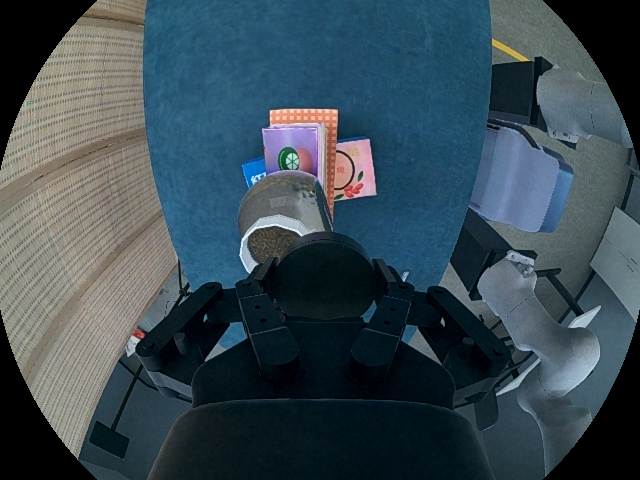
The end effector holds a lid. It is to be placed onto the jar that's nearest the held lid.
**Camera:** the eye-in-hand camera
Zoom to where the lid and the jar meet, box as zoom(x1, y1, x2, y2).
zoom(200, 140, 470, 410)
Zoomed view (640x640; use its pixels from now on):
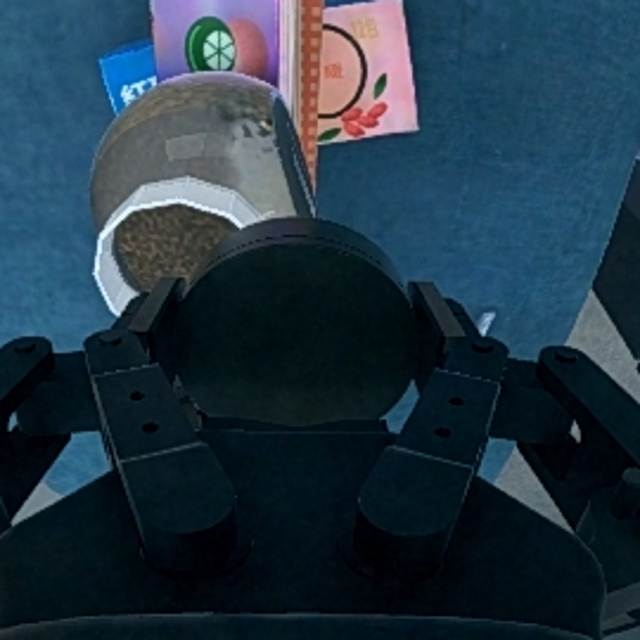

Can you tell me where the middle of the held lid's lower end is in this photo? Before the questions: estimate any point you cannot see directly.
[295, 323]

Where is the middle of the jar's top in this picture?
[182, 282]

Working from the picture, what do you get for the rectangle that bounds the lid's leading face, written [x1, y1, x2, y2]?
[182, 216, 410, 407]

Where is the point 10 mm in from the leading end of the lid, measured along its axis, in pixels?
[295, 343]

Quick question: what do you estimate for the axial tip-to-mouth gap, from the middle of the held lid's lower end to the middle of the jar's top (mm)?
14.6

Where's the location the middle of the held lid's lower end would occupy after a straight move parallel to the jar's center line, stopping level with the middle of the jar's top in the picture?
[296, 291]

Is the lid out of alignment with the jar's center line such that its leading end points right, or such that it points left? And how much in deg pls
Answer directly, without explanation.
1.3° right

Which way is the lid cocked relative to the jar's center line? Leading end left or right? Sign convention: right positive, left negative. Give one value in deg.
1.3

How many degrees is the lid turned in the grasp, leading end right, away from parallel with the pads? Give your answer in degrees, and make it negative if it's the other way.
0.2

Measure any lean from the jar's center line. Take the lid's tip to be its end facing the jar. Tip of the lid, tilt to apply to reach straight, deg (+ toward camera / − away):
8.4°
